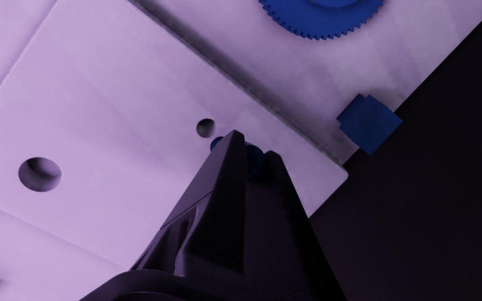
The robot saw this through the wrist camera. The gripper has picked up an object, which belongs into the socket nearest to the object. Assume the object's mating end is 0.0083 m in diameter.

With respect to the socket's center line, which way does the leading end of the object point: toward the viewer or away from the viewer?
Away

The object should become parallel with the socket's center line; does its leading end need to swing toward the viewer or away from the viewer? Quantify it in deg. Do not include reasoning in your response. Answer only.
10° toward

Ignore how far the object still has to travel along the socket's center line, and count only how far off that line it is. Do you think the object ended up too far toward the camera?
Yes

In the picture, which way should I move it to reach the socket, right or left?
left

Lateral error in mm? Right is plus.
2.7 mm
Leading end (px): (219, 146)
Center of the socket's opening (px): (206, 128)
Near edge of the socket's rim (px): (203, 119)
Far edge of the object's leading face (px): (223, 155)
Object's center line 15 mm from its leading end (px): (233, 154)
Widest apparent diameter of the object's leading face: 21 px
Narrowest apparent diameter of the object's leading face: 19 px
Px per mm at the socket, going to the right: 2.3
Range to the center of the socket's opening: 18.5 cm
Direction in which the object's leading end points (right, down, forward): [-0.38, -0.20, 0.90]
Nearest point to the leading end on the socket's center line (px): (214, 151)
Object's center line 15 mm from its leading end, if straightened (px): (226, 164)
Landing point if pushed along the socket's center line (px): (211, 124)
